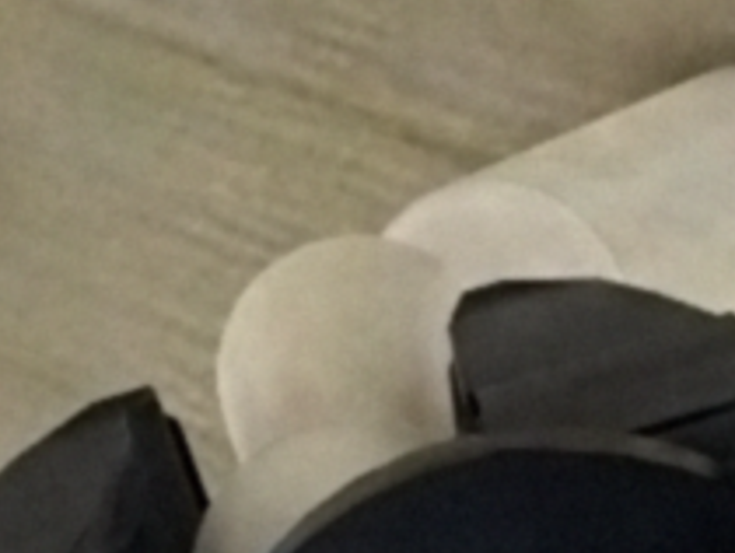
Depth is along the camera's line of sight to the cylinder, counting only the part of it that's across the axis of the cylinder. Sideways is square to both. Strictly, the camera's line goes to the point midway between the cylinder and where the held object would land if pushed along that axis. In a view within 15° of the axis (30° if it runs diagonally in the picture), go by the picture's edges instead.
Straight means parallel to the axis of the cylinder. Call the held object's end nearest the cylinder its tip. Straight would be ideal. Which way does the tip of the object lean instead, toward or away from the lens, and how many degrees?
Away from the lens, 23°
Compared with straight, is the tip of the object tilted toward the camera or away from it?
The tip is tilted 23° away from the camera.
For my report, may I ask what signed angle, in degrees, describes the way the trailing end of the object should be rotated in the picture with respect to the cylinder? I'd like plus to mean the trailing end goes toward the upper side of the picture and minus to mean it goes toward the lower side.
+14°
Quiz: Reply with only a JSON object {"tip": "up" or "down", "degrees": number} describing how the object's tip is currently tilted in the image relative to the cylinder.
{"tip": "up", "degrees": 14}
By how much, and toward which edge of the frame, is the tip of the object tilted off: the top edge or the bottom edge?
14° toward the top edge
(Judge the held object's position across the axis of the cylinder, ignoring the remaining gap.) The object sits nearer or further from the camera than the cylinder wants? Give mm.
Nearer, 2 mm.
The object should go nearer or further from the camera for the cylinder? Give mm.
Further, 2 mm.
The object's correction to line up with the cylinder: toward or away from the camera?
Away
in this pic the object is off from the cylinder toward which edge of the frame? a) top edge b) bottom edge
a
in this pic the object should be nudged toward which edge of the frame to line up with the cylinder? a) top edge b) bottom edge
b
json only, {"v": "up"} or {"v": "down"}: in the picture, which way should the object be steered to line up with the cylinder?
{"v": "down"}
